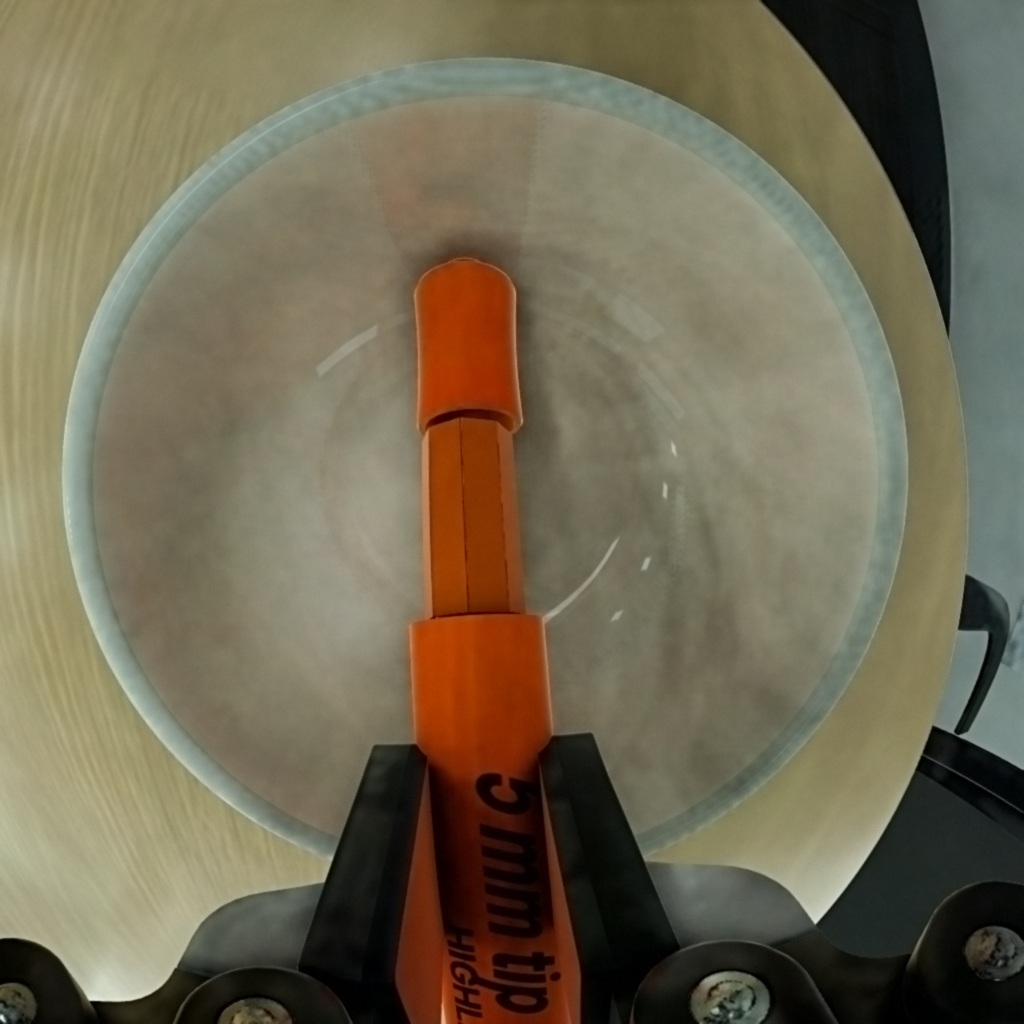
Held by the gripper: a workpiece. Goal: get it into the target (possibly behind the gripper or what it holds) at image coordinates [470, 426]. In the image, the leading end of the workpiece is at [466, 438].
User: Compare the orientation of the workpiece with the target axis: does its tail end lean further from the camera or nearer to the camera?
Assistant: nearer
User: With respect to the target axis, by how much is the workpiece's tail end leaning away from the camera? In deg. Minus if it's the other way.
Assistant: -5.9
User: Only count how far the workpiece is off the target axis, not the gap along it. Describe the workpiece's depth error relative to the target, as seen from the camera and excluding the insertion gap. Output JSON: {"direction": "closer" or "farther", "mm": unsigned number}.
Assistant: {"direction": "closer", "mm": 8.6}
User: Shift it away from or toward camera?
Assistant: Away
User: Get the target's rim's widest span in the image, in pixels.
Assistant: 89 px
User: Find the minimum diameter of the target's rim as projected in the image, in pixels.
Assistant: 33 px
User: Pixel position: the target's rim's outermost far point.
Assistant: [470, 442]
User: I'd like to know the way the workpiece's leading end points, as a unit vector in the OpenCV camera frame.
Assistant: [-0.07, -0.95, 0.31]
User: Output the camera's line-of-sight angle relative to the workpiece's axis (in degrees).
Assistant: 63.5°
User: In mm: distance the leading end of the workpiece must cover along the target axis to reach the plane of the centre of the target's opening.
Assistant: 5.3 mm
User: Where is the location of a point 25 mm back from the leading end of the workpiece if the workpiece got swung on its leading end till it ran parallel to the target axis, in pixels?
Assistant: [475, 610]
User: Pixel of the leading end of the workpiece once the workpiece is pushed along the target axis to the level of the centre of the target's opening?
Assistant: [465, 405]
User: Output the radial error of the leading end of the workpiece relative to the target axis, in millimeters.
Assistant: 8.7 mm
